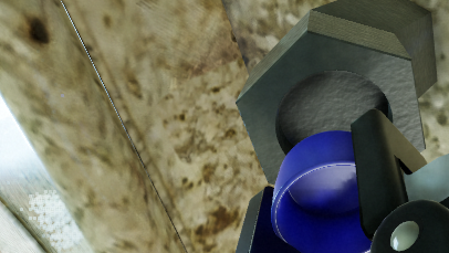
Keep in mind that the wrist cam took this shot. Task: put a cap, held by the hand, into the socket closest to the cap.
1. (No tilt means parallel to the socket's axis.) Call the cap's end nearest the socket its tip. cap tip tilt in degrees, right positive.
-3
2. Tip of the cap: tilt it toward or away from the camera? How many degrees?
Away, 4°
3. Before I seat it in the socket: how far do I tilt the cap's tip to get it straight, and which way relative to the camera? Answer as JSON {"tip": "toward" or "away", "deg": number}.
{"tip": "away", "deg": 4}
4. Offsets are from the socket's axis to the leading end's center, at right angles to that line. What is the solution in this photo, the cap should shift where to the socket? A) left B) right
B
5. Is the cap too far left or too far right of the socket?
left
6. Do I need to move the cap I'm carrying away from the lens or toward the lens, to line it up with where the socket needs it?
I need to move it toward the lens.
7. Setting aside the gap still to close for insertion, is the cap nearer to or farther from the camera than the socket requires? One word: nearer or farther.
farther
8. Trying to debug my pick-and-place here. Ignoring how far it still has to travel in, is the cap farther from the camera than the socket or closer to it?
Farther
